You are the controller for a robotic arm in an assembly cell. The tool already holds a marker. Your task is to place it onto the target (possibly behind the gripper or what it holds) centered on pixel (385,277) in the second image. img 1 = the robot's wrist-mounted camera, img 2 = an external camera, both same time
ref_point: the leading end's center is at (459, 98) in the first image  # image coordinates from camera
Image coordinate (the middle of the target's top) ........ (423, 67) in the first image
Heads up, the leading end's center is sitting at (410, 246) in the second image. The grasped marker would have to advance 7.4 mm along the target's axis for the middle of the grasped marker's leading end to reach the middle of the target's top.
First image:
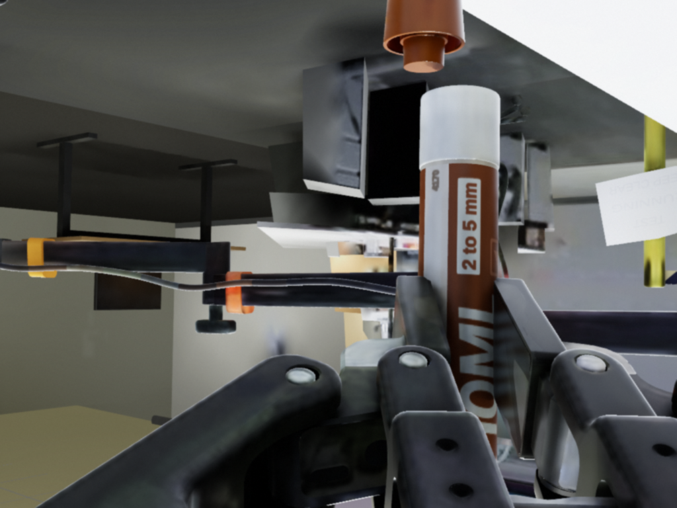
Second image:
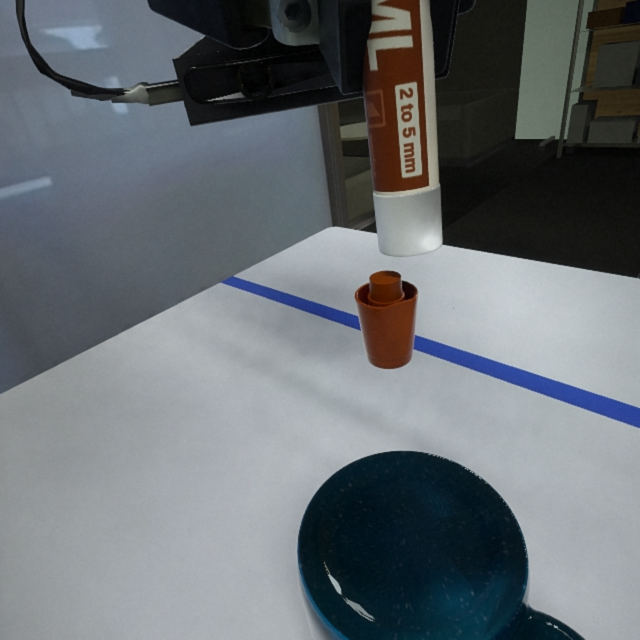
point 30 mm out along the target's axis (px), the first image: (422, 197)
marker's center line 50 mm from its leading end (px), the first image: (457, 318)
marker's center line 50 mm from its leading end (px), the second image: (395, 44)
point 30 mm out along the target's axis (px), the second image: (379, 171)
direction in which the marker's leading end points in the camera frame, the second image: [0.16, 0.89, 0.43]
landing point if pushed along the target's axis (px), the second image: (410, 270)
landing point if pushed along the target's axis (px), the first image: (460, 66)

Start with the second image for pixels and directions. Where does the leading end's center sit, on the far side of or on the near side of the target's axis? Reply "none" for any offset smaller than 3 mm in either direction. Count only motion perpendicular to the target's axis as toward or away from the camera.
far side

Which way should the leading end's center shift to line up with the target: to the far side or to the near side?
near side

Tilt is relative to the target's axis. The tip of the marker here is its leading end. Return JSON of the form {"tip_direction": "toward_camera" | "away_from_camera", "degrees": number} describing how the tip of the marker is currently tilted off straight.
{"tip_direction": "toward_camera", "degrees": 4.8}

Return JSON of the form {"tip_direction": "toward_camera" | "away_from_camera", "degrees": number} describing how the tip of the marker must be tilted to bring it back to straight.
{"tip_direction": "away_from_camera", "degrees": 4.8}

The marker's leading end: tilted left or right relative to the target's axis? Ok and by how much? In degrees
right, 2.8°
